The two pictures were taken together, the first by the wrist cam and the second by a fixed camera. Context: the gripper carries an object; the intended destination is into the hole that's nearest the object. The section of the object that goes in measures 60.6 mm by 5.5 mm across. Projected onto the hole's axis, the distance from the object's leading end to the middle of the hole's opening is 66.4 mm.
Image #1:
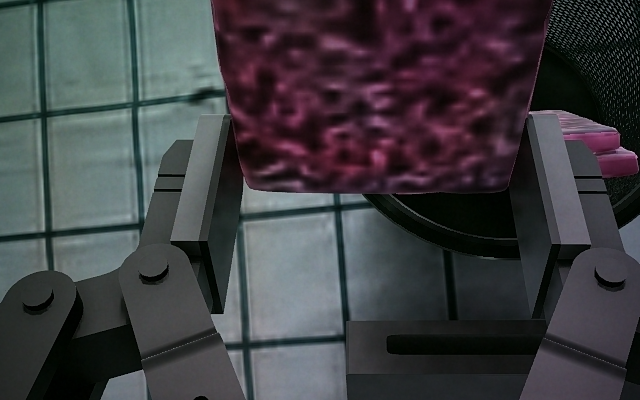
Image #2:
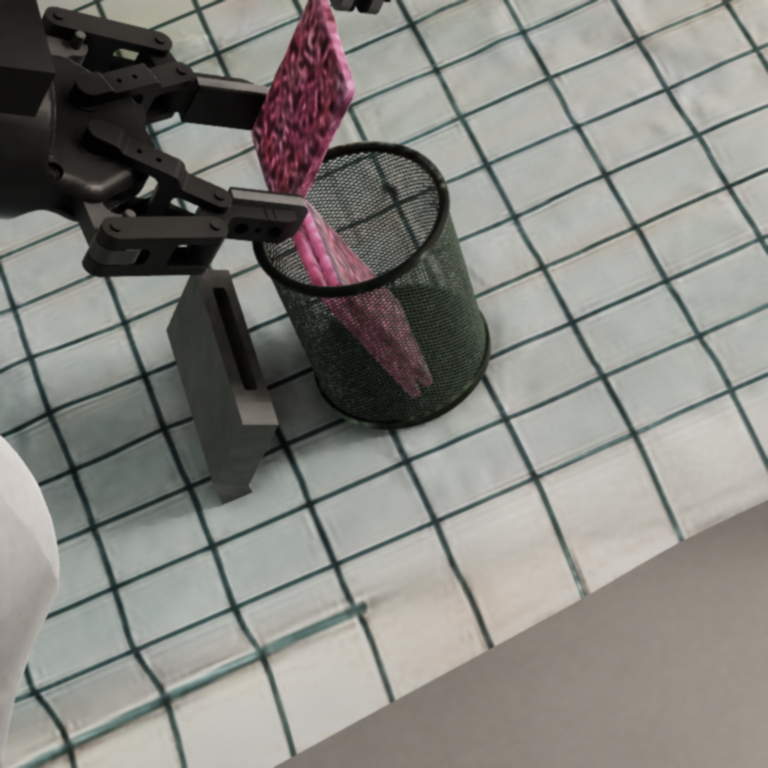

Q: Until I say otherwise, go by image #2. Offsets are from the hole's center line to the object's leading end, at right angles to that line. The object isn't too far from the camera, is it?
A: Yes, it is.
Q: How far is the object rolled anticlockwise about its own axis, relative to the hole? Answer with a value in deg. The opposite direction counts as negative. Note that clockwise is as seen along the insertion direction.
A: -1
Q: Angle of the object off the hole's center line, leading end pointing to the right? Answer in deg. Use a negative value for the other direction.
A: 0
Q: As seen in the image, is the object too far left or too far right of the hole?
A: Too far left
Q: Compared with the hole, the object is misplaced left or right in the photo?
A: Left
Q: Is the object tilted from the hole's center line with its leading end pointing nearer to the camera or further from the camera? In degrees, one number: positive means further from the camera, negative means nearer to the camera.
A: 1
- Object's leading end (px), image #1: (376, 188)
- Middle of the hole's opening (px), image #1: (493, 344)
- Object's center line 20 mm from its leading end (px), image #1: (377, 126)
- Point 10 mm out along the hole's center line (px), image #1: (497, 327)
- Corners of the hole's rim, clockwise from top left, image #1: (385, 334), (599, 334), (603, 354), (386, 354)
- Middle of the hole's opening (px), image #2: (234, 338)
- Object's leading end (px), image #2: (269, 183)
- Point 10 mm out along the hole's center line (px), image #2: (241, 323)
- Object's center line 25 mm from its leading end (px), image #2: (286, 144)
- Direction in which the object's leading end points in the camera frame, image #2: [-0.33, 0.64, 0.69]
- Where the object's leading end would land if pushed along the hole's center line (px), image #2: (224, 283)
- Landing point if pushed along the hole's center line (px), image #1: (376, 333)
